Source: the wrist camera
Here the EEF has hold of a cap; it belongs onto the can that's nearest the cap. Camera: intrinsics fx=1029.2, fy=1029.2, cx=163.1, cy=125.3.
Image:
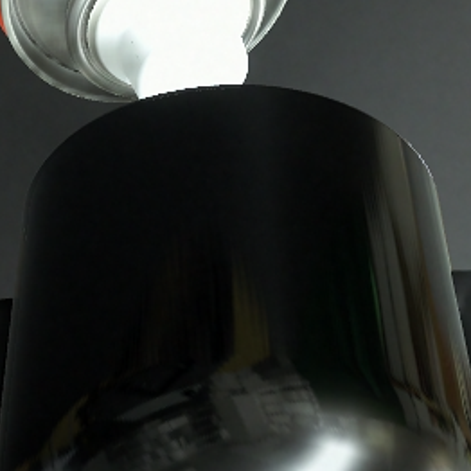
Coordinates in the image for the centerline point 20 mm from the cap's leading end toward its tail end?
[235, 369]

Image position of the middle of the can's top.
[194, 80]

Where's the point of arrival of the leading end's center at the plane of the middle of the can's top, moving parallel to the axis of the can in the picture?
[168, 86]

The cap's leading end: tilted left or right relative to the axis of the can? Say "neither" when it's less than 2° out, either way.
right

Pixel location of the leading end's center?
[228, 232]

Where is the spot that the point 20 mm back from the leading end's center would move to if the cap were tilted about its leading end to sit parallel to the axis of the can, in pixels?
[282, 361]

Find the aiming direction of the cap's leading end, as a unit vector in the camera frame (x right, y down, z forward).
[0.01, -0.72, 0.70]

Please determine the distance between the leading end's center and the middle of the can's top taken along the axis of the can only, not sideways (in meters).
0.0289

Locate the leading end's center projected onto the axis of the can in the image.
[258, 224]

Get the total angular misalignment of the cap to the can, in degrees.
16
